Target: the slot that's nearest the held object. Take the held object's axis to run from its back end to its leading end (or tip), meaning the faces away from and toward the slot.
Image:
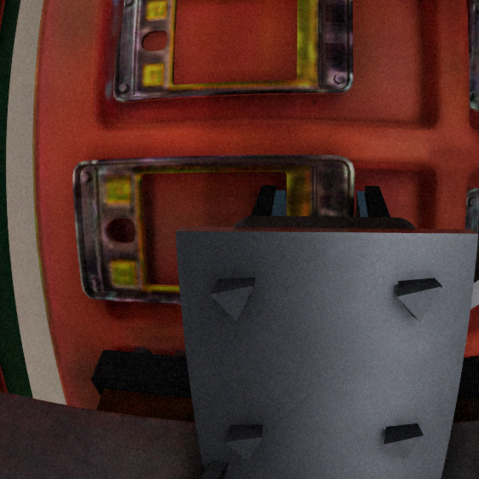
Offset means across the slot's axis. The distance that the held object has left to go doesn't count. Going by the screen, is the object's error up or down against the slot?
The error is up on the screen.
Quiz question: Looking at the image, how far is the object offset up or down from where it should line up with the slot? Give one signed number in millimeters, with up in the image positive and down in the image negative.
+9.0 mm
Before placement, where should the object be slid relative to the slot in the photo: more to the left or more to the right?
It should be slid more to the right.
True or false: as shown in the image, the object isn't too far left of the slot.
False
